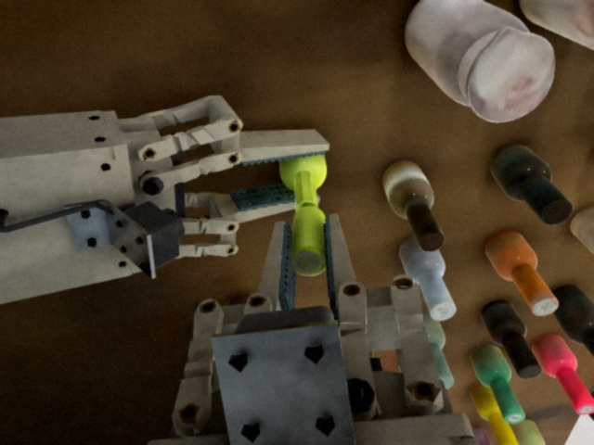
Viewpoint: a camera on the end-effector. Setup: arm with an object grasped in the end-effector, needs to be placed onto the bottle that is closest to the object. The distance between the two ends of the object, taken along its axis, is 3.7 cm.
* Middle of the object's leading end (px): [309, 219]
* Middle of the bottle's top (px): [306, 209]
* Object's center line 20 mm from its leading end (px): [309, 241]
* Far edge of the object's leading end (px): [310, 232]
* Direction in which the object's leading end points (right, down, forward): [0.02, -0.54, 0.84]
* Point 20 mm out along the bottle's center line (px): [309, 231]
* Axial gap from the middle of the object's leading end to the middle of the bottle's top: 14 mm
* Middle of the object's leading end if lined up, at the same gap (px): [308, 224]
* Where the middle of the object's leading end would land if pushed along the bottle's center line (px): [307, 204]
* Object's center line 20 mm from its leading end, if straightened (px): [311, 242]
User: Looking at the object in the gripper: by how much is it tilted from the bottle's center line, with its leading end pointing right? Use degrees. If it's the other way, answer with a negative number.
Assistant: 3.1
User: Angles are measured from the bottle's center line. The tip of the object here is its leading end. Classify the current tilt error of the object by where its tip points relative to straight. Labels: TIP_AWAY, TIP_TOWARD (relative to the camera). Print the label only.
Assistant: TIP_AWAY
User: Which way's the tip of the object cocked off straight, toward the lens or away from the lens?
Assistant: Away
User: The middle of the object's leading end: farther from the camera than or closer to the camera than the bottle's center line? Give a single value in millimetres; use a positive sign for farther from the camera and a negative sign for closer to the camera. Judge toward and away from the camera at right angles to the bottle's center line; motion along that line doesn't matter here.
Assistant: -3
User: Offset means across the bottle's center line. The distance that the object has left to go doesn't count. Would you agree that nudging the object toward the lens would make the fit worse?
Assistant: Yes
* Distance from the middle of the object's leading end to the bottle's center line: 3 mm
